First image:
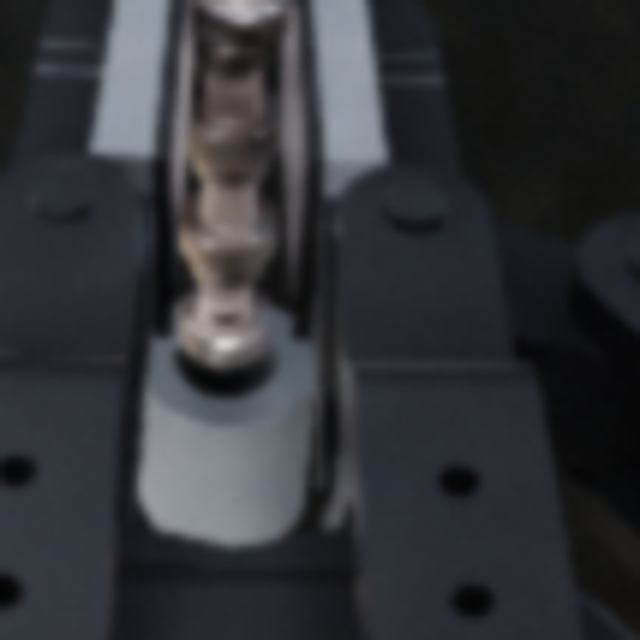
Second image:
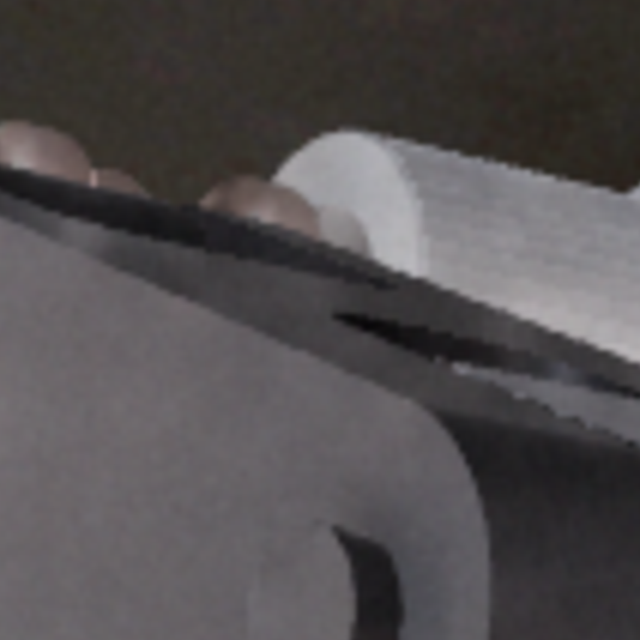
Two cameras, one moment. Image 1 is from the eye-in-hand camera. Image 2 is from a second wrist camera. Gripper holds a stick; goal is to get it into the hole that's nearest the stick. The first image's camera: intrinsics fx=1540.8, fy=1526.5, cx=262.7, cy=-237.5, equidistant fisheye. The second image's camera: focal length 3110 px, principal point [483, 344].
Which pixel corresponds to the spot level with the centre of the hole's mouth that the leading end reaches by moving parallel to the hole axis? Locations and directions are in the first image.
[223, 348]
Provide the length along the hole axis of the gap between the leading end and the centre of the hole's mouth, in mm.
1.8 mm
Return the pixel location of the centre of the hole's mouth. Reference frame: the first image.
[226, 358]
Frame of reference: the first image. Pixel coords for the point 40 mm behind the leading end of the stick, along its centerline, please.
[232, 84]
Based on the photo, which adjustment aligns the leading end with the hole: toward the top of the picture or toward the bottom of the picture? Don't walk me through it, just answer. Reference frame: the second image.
down
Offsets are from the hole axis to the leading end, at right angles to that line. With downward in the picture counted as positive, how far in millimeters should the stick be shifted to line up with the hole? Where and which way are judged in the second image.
+0.8 mm
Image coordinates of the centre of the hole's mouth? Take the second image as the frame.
[317, 298]
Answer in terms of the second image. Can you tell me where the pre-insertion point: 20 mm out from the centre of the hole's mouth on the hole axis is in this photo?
[39, 242]
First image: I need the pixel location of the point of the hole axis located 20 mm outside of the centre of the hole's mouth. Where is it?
[229, 245]
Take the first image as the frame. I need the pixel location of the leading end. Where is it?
[224, 339]
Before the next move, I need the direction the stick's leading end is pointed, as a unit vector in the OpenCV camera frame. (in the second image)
[0.80, 0.17, 0.57]
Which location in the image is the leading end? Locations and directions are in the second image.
[283, 278]
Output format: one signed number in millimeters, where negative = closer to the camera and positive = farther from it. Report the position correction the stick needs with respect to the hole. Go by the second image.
-1.5
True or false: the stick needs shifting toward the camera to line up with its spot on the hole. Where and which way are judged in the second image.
True
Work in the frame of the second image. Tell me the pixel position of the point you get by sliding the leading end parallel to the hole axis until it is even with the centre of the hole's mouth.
[306, 283]
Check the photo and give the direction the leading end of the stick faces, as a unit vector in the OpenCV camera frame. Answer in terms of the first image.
[-0.04, 0.90, 0.43]
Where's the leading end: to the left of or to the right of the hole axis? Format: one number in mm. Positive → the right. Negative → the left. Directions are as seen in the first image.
-0.3
